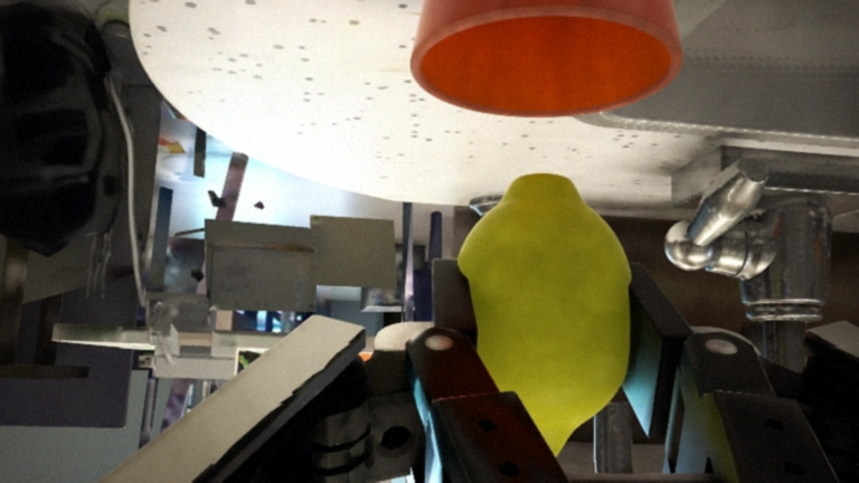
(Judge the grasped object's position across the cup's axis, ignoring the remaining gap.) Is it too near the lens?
No
